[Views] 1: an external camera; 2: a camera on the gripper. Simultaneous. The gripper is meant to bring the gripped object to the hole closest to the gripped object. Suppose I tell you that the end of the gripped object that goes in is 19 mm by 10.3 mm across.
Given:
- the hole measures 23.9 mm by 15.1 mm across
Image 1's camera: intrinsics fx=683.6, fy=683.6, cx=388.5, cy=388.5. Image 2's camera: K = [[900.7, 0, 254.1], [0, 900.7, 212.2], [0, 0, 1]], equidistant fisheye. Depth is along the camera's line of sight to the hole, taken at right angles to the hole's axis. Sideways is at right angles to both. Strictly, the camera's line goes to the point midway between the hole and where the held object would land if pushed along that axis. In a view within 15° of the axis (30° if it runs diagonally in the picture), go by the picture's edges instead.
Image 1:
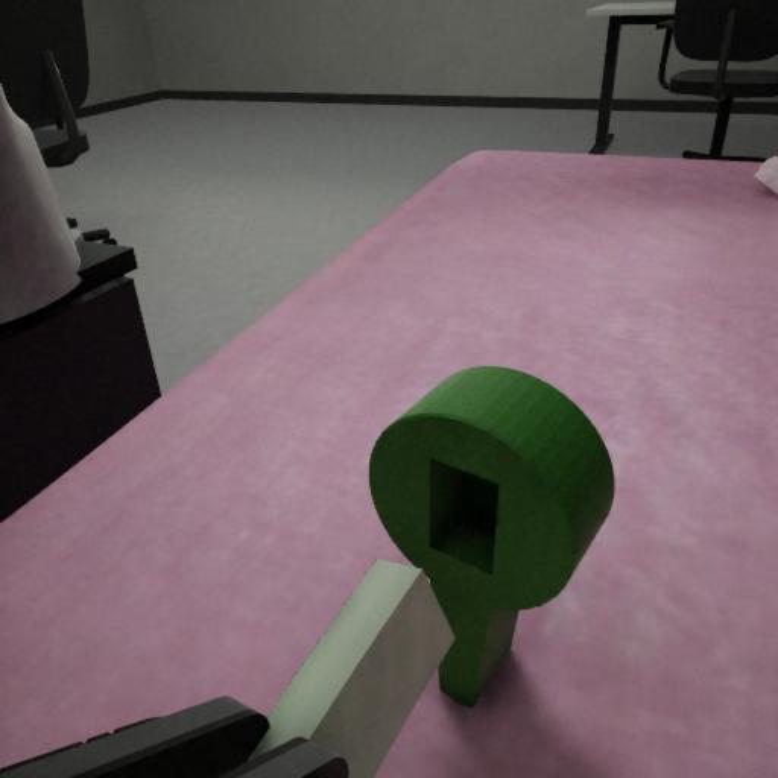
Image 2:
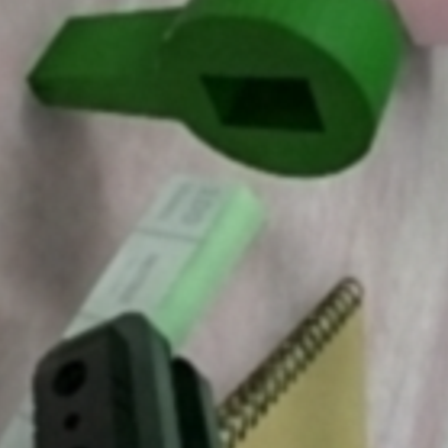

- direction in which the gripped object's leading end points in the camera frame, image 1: [0.50, -0.61, 0.62]
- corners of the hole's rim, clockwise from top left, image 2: (198, 74), (307, 79), (326, 133), (222, 126)
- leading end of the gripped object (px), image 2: (220, 193)

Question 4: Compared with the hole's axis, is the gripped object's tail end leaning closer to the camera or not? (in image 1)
no

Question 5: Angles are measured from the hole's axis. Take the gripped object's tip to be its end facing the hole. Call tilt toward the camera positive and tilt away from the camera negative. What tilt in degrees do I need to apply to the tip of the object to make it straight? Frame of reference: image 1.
-8°
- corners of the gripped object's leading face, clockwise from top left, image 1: (376, 558), (422, 569), (455, 638), (411, 625)

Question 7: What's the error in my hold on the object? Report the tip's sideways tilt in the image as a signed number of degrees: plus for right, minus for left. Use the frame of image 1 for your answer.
-8°

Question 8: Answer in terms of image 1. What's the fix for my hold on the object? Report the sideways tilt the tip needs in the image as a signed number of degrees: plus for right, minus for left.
8°
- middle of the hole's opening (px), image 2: (262, 103)
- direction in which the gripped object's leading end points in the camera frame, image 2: [0.48, -0.79, 0.38]
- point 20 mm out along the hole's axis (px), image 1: (407, 580)
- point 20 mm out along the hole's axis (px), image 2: (226, 179)
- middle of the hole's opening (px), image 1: (461, 517)

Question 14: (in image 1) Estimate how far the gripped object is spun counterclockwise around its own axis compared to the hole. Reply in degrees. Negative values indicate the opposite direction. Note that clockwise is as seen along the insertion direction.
15

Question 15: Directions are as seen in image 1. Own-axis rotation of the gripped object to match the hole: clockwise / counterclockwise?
clockwise
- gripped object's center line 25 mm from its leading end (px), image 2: (151, 301)
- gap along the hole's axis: 21.3 mm
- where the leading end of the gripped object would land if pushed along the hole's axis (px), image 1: (473, 529)
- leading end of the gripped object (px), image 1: (416, 598)
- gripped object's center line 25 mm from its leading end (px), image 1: (341, 726)

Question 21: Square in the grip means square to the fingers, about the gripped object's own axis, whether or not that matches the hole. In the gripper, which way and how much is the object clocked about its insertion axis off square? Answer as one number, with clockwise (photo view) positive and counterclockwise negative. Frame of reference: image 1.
-6°

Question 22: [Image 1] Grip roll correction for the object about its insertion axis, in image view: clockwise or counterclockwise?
clockwise
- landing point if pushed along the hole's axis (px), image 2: (258, 113)
